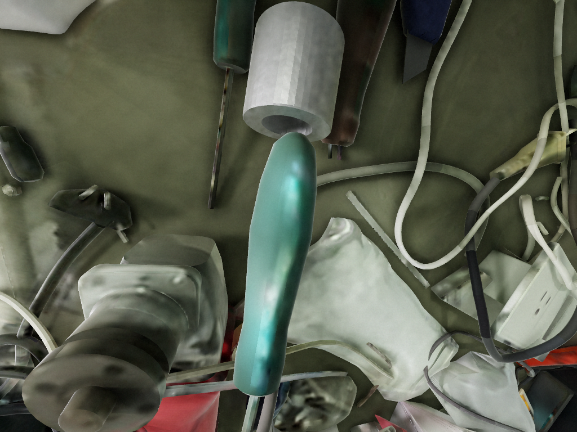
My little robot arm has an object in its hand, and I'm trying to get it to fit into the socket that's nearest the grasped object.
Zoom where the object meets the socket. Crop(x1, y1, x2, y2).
crop(200, 80, 430, 310)
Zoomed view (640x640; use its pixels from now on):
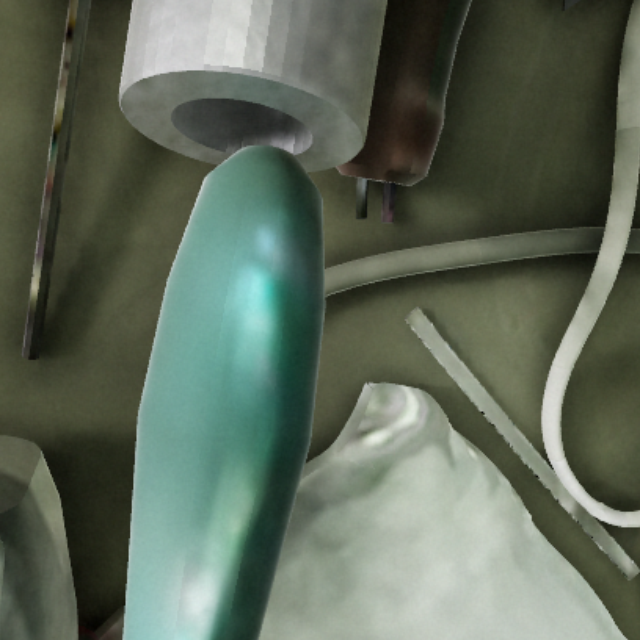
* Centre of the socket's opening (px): (241, 131)
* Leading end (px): (271, 157)
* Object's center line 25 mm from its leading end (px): (247, 288)
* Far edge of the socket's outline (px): (239, 155)
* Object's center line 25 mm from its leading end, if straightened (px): (250, 294)
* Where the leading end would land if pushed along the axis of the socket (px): (272, 149)

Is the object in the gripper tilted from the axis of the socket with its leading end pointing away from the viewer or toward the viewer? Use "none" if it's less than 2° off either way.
Away

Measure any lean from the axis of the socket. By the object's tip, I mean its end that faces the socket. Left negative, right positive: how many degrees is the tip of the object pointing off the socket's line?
1.9°

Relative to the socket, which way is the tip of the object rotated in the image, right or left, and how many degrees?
Right, 1.9 degrees

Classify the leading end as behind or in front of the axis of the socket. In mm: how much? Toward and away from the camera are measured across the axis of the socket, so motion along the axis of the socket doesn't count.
6.0 mm behind

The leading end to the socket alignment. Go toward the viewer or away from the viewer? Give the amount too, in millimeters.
6.0 mm toward
